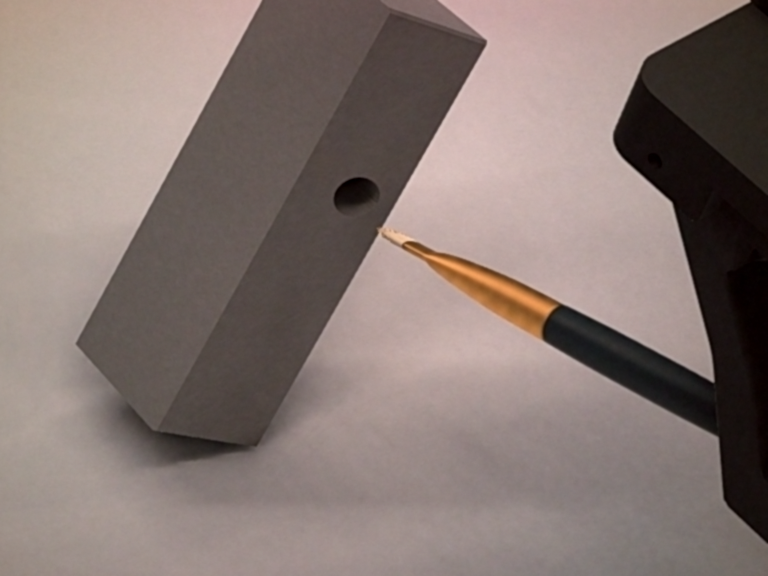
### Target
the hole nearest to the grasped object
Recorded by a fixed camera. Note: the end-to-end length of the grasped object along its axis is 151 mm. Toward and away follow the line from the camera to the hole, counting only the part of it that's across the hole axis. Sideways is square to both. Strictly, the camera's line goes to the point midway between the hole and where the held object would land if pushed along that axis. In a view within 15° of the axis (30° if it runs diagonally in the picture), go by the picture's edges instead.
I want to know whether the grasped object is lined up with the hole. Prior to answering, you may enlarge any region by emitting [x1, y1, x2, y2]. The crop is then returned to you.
[230, 160, 450, 380]
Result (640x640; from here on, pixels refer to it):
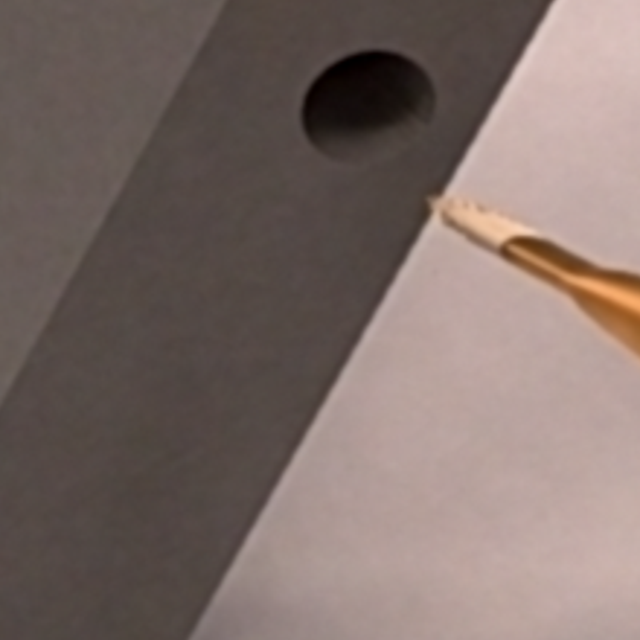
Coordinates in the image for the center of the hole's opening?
[368, 107]
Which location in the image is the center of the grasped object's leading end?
[437, 202]
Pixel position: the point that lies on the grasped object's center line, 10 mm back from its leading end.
[553, 265]
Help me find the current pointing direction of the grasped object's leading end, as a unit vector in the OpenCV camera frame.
[-0.72, -0.40, 0.56]
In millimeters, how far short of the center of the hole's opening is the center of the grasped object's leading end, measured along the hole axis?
13.1 mm
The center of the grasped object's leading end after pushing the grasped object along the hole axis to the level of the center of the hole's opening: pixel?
[324, 97]
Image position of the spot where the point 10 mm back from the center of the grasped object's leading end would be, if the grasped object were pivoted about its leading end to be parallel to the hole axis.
[527, 285]
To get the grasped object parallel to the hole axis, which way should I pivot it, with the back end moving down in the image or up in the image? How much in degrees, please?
down, 12°
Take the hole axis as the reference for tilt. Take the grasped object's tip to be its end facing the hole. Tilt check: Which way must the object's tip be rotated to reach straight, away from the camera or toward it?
The tip must be rotated 5° away from the camera.
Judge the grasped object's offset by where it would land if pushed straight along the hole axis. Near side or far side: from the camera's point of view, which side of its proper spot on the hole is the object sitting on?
Near side
